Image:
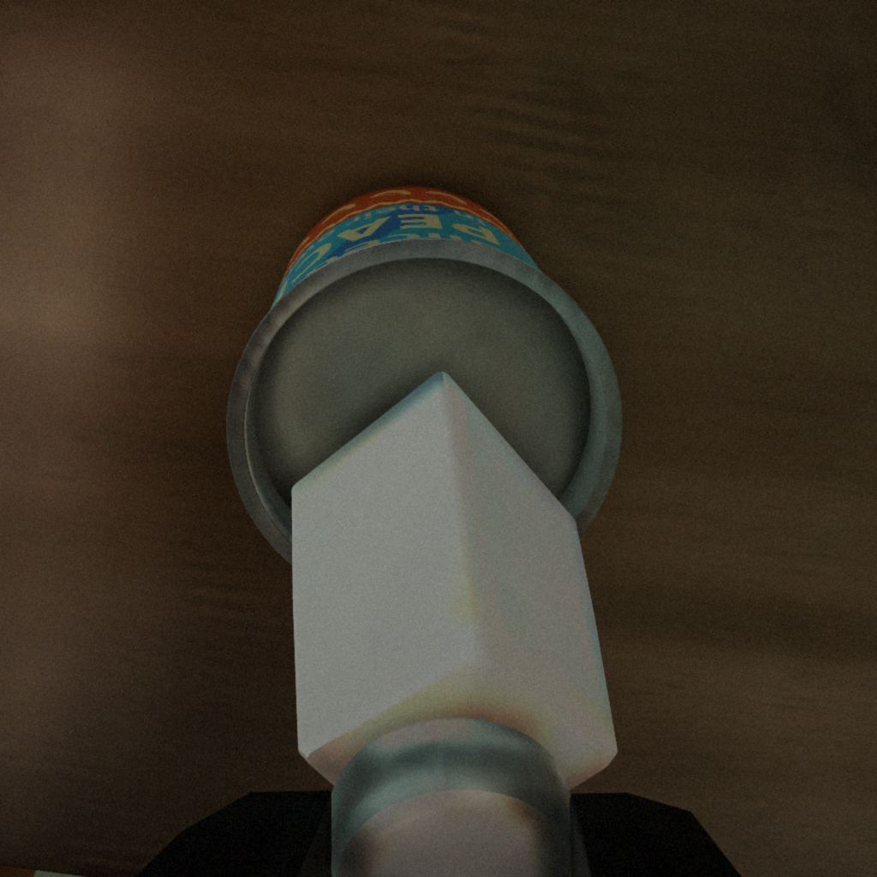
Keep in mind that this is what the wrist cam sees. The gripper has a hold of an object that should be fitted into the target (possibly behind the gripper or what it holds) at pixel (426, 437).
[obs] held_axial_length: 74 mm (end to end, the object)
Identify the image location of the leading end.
(433, 502)
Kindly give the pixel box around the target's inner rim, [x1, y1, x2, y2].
[244, 259, 605, 595]
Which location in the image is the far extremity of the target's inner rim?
(445, 595)
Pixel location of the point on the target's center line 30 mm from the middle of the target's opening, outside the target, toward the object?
(435, 513)
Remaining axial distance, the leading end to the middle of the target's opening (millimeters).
7 mm
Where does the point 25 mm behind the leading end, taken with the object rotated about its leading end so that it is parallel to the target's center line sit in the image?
(442, 575)
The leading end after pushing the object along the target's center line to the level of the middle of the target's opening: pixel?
(431, 486)
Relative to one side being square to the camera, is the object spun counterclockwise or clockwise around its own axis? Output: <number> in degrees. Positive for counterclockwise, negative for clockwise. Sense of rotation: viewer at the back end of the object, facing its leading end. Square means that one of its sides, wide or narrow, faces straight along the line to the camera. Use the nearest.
34
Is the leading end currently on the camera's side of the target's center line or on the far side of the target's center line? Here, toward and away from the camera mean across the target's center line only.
far side
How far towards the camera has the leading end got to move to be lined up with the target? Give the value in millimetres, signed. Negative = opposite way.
9
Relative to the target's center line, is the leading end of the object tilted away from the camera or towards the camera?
towards
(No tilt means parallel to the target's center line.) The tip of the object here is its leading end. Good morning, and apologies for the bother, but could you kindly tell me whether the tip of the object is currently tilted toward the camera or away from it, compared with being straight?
Toward
